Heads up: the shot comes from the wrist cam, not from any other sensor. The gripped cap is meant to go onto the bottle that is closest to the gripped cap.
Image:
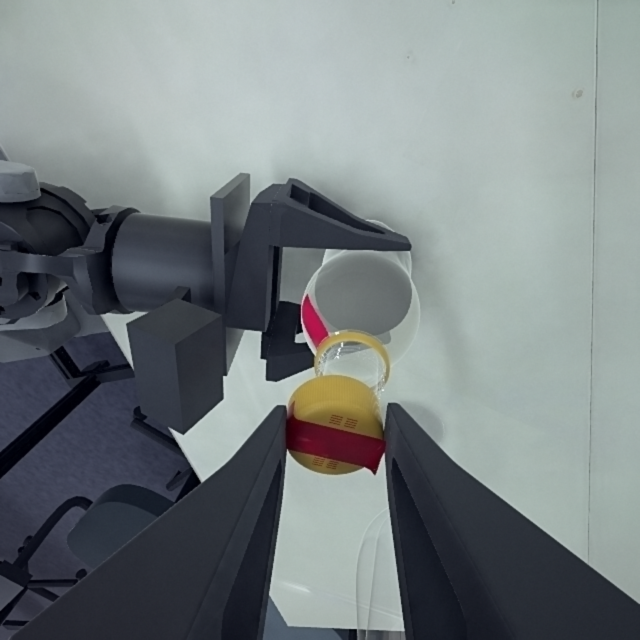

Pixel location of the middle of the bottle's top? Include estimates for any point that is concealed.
[348, 388]
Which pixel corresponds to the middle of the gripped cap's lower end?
[333, 412]
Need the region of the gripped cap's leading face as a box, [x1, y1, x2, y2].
[287, 374, 380, 446]
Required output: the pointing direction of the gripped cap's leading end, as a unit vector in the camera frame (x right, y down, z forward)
[0.02, -0.48, 0.88]
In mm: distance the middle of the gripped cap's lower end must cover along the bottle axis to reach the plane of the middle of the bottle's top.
23.4 mm
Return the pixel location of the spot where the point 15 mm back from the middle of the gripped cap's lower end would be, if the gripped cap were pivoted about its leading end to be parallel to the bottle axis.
[326, 448]
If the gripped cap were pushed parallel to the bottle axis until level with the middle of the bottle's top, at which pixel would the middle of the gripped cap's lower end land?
[342, 369]
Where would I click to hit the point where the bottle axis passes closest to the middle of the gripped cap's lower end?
[341, 433]
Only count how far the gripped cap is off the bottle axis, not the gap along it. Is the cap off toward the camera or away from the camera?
toward the camera
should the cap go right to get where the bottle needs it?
yes
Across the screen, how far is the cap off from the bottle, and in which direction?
3.6 mm to the left
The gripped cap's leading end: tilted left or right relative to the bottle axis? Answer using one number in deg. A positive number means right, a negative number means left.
-8
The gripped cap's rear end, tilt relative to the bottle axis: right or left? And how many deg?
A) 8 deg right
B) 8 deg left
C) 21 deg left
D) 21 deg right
A
